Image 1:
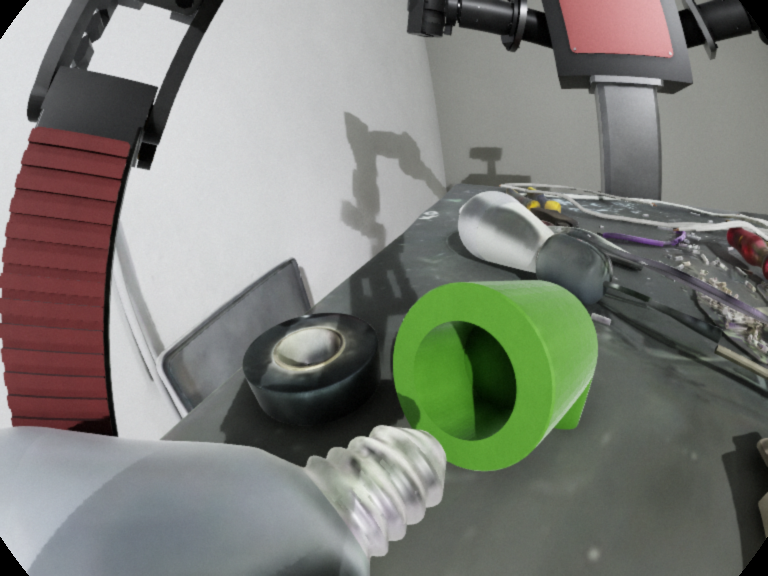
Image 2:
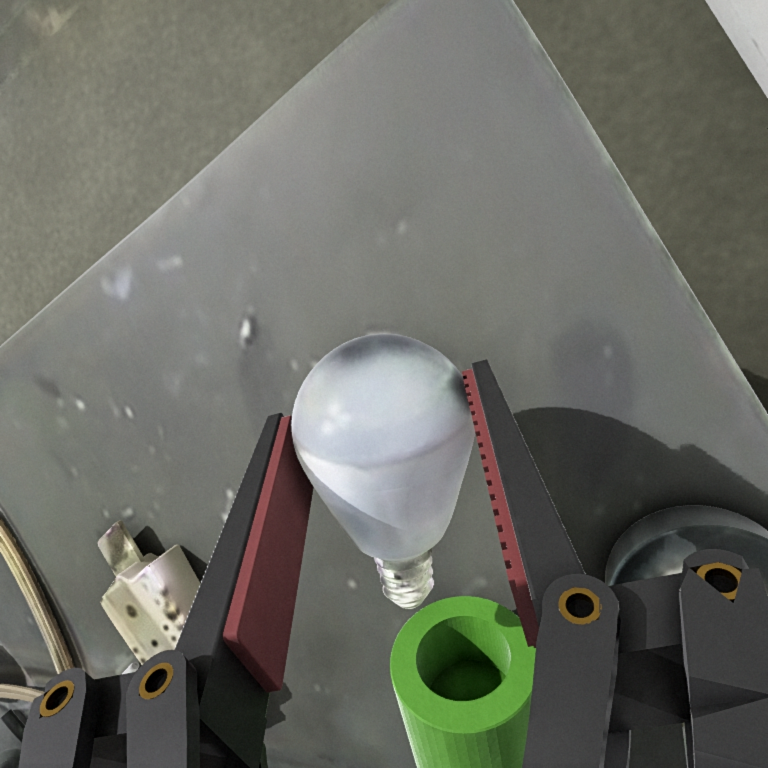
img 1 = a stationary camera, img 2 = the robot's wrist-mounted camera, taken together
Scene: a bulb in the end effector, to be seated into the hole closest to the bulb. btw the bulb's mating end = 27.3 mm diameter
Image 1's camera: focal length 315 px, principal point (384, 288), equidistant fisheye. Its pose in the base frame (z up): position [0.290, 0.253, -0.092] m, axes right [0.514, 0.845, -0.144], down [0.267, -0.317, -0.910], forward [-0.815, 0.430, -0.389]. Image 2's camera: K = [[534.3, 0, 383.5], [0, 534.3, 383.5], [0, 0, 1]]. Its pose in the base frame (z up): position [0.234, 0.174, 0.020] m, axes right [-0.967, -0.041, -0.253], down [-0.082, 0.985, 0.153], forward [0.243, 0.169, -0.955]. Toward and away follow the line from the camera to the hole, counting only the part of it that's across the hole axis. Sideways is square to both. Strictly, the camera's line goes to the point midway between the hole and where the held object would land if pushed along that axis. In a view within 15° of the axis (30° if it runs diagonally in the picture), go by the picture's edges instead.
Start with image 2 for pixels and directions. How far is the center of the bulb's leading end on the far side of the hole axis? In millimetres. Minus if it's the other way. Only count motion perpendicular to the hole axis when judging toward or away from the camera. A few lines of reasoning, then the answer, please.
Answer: Image 2: leading end at (411, 603), hole at (462, 655)
Image 1: leading end at (432, 445), hole at (459, 382)
Let g be the gap along the axis, d the offset away from image 2's camera, and s the offset to the right in image 2
s ≈ -12.9 mm
In image 2 it looks 17.0 mm out along the axis: 0.59 g + 0.81 d + 0.04 s = 17.0
In image 1 it looks 8.4 mm across the axis (down is positive): 0.91 d - 0.42 s = 8.4
Solving: g = 25.2 mm, d = 3.3 mm
Answer: 3.3
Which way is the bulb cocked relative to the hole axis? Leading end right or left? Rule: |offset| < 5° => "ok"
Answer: ok
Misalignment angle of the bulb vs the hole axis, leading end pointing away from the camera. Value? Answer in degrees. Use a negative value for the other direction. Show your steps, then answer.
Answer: If it were straight, the bulb would be seen about 42° from end-on
It's seen about 54° from end-on
Its rear end leans 54 - 42 = 12° farther from the camera, so its leading end points closer to the camera
Answer: -12
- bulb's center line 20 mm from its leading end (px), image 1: (333, 512)
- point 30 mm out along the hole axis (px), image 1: (362, 420)
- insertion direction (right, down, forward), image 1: [0.76, -0.03, 0.65]
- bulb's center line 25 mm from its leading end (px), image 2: (399, 534)
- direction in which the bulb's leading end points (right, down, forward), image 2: [0.15, 0.96, 0.24]
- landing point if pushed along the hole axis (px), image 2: (423, 654)
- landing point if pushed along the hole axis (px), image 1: (504, 401)
